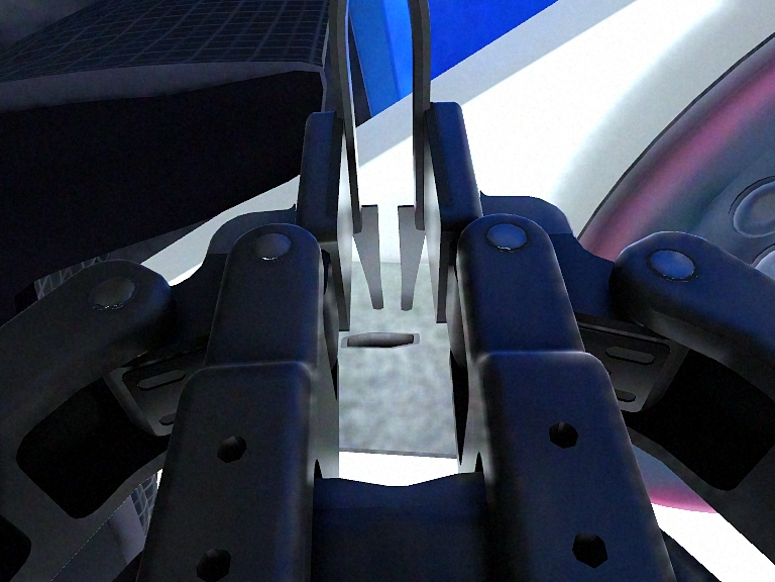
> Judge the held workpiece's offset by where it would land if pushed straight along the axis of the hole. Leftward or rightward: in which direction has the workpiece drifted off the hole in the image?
Rightward

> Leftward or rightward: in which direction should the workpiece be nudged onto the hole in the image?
Leftward

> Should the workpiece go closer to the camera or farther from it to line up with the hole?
Farther
